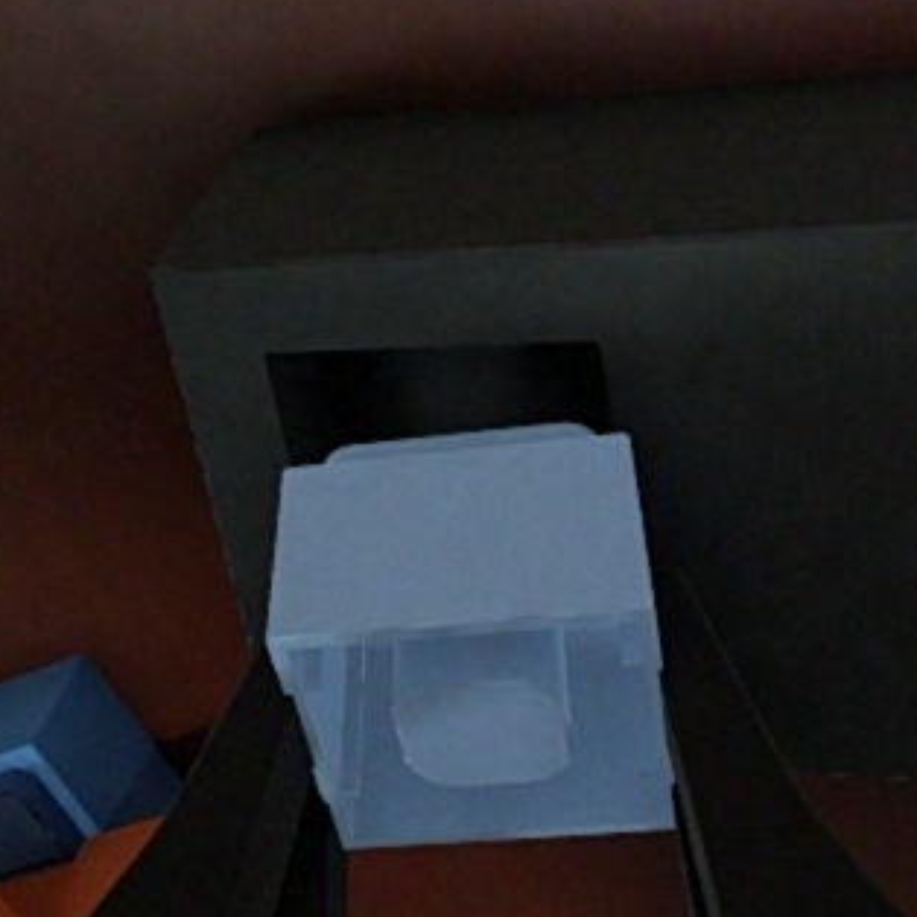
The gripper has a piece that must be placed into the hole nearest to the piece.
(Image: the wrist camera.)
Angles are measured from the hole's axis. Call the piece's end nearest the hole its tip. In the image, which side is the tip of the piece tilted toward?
Left

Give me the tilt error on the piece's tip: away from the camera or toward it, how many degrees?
Toward the camera, 8.4°

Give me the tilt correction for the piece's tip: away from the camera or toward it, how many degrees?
Away from the camera, 8.4°

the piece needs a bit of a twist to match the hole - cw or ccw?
ccw

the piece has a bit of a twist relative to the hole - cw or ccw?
cw

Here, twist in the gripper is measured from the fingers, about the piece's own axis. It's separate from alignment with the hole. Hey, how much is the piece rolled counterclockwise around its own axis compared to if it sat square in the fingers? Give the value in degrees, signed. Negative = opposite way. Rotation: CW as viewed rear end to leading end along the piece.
1.0
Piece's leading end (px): [476, 523]
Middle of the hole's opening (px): [453, 490]
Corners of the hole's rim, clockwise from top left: [262, 353], [598, 340], [642, 626], [328, 619]
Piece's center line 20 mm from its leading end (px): [482, 699]
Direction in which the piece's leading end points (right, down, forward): [0.06, -0.58, 0.81]
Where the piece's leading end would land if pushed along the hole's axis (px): [483, 495]
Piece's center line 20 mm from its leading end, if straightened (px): [436, 664]
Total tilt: 16.1°
